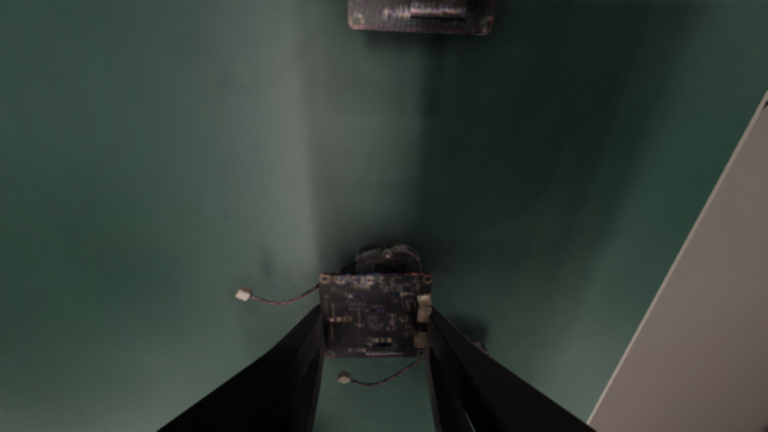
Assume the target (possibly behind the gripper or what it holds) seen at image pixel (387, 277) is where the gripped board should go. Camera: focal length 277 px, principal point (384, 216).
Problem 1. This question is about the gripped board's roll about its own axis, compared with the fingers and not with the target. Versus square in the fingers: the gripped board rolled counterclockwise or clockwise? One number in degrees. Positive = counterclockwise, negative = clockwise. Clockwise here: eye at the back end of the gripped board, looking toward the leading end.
-1
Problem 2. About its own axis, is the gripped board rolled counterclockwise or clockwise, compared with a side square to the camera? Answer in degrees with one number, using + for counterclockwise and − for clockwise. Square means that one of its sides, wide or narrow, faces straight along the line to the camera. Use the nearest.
-1
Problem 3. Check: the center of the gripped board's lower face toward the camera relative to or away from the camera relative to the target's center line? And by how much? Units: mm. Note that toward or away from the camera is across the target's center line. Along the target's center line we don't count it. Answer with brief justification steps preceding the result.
Leading end at (374, 315), target at (387, 277)
Gap along the axis ≈ 11.2 mm
Pushed straight on, it lands at (374, 294)
Its miss has a component of 16.8 px away from the camera
Scale that way ≈ 2.04 px/mm
Offset = 16.8 / 2.04 = 8.2 mm
So: away, 8.2 mm
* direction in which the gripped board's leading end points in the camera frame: [-0.04, -0.39, 0.92]
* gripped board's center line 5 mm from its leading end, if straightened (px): (374, 326)
